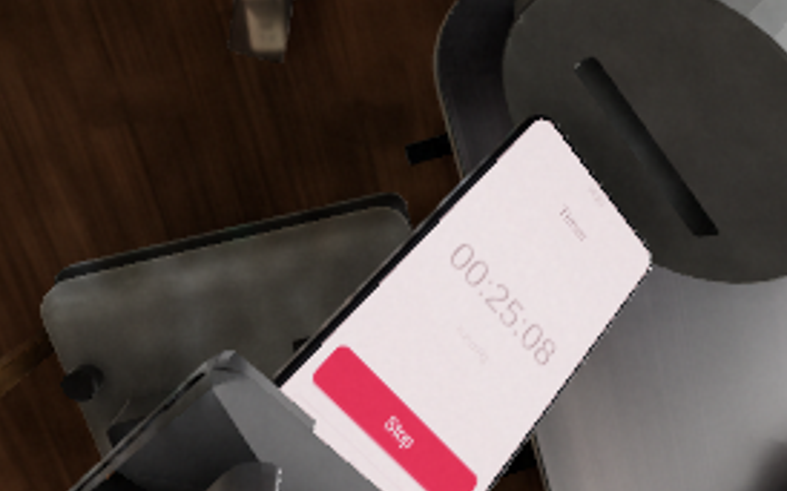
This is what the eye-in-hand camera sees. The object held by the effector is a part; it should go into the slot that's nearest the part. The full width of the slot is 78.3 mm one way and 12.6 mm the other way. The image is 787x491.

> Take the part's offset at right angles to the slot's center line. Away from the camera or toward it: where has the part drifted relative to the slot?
Away from it

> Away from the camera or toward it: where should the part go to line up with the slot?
Toward it

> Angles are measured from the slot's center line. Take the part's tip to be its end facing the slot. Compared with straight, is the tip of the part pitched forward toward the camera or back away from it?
The tip is pitched back away from the camera.

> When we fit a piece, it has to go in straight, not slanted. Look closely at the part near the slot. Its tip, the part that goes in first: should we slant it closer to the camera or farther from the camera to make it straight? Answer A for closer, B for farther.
A

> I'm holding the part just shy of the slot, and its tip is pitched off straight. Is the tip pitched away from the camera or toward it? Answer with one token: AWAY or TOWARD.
AWAY

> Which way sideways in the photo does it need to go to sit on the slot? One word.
right

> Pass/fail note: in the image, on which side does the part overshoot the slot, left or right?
Left
